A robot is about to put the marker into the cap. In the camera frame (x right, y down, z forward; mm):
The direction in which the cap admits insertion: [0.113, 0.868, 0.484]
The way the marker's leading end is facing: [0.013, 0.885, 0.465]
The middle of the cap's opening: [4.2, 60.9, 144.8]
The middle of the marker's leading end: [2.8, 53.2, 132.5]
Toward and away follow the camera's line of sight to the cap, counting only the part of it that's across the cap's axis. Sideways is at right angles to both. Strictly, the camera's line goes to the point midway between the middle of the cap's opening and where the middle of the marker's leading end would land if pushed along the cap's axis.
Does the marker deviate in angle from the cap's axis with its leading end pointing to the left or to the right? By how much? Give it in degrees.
6° left
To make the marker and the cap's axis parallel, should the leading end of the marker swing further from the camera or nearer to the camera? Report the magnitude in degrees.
1° further
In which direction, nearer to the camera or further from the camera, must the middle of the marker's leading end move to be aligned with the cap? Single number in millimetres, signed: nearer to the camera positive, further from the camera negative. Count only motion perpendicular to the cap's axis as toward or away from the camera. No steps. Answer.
-7.0
